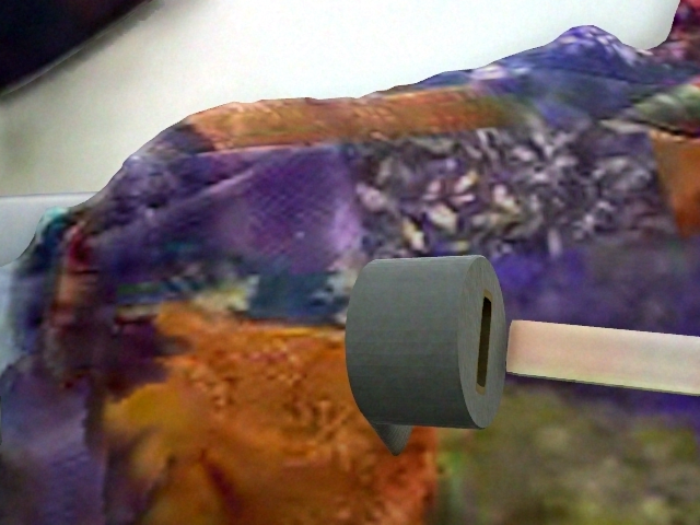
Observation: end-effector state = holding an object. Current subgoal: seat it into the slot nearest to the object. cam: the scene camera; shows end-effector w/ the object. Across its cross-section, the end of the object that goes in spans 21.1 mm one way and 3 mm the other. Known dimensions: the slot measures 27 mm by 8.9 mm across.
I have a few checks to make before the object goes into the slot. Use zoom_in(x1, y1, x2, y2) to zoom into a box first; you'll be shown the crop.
zoom_in(410, 190, 700, 480)
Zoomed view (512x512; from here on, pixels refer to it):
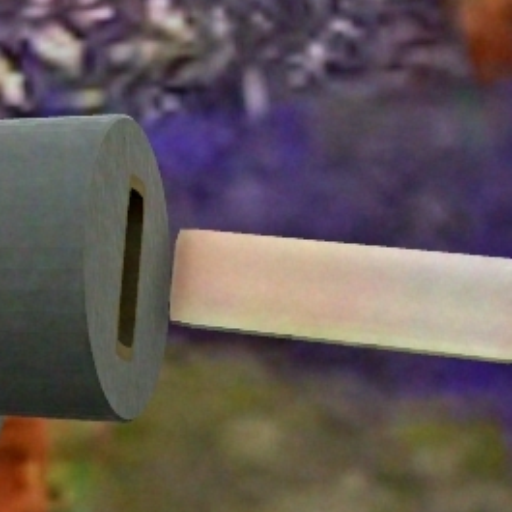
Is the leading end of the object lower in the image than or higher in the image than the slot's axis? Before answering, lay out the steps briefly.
Leading end at [170, 274], slot at [131, 266]
Gap along the axis ≈ 1.0 mm
Pushed straight in, it lands at [165, 274]
Its miss has a component of 7.5 px down in the image
Scale that way ≈ 5.87 px/mm
Offset = 7.5 / 5.87 = 1.3 mm
So: Lower
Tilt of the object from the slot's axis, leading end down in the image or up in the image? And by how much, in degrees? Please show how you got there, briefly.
Leading end at [170, 274]
30 mm back along its center line: [347, 293]
If it were straight, that would be at [346, 276]
The difference has a component of 17.3 px down in the image
At about 5.93 px/mm, that's 17.3 / 5.93 = 2.9 mm
Its rear end leans asin(2.9 / 30) = 6° that way, so its leading end points up in the image
So: 6° up
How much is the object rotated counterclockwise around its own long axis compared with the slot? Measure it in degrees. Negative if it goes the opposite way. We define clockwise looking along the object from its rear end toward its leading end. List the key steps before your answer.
Across its leading end, its midline runs from [162, 321] to [178, 230]
Matched to the slot, that would run from [164, 330] to [177, 220]
So it's rolled about 20° clockwise
So: -20
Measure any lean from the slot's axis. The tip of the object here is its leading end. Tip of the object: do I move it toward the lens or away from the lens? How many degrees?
Away from the lens, 9°
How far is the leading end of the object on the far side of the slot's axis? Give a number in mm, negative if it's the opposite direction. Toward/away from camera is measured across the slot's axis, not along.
20.9
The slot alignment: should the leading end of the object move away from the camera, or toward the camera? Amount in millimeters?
20.9 mm toward
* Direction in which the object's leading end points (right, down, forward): [-0.95, -0.07, 0.30]
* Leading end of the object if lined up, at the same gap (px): [137, 266]
